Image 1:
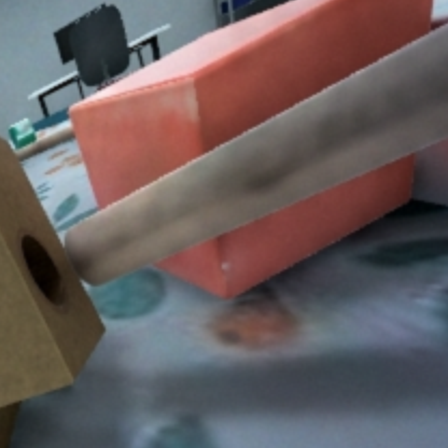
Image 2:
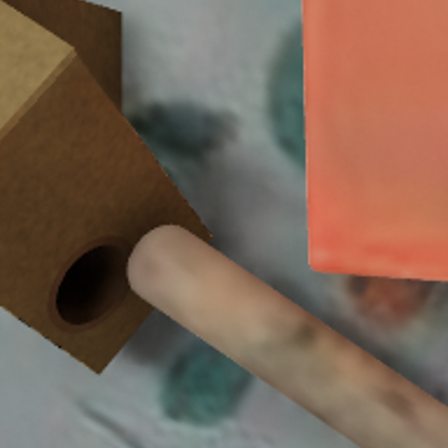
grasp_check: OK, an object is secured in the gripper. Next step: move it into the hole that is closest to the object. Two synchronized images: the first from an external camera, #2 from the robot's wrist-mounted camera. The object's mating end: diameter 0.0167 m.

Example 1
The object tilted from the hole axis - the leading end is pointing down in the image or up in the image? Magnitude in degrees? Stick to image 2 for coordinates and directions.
0 degrees

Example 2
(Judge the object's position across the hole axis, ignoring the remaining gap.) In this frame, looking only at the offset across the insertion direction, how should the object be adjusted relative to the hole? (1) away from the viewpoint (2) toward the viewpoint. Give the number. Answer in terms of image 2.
2

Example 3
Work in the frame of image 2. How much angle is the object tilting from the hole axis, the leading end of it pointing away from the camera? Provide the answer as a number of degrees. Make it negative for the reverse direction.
-1

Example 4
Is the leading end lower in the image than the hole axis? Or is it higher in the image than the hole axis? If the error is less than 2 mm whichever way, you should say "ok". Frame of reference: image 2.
higher
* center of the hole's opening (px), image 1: (44, 270)
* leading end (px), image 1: (71, 262)
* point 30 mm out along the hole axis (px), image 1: (177, 200)
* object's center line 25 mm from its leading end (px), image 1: (171, 214)
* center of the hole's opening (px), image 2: (94, 285)
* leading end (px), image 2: (145, 251)
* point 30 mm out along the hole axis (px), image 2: (210, 364)
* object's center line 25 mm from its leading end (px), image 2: (242, 317)
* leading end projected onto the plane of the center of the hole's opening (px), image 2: (133, 242)
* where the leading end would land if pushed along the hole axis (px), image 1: (59, 268)
